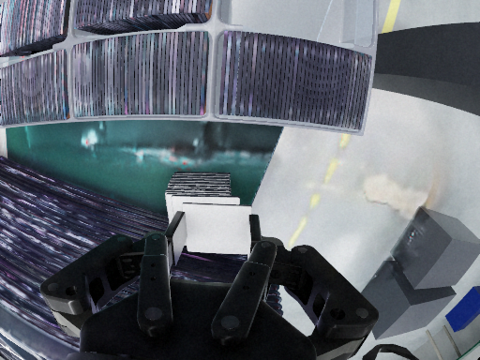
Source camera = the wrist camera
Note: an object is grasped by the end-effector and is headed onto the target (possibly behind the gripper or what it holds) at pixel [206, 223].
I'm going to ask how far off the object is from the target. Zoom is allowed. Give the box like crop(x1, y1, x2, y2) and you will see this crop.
crop(180, 180, 340, 340)
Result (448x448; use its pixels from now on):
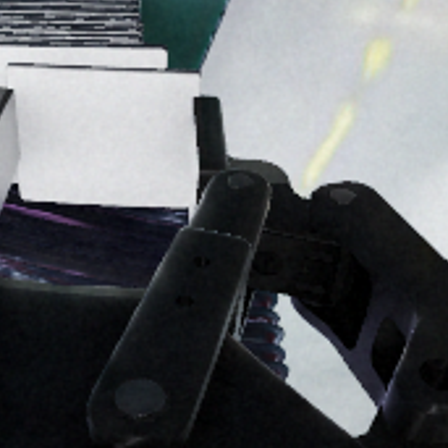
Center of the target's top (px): (74, 122)
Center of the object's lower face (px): (103, 138)
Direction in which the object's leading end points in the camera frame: [0.00, -0.45, 0.89]
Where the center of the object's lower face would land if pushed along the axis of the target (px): (104, 135)
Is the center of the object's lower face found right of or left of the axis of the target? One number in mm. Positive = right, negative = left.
8.3
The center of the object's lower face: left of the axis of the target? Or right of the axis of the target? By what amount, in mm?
Right, 8.3 mm
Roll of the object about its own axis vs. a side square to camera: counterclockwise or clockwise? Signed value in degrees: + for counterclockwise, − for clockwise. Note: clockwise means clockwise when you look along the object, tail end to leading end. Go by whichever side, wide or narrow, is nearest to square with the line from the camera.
6.7
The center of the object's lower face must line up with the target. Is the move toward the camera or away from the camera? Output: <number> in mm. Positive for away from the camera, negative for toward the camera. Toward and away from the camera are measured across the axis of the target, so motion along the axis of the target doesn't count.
-2.6
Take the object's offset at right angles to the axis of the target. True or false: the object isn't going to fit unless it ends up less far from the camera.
True
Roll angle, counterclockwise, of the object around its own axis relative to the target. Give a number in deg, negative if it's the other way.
-1.1
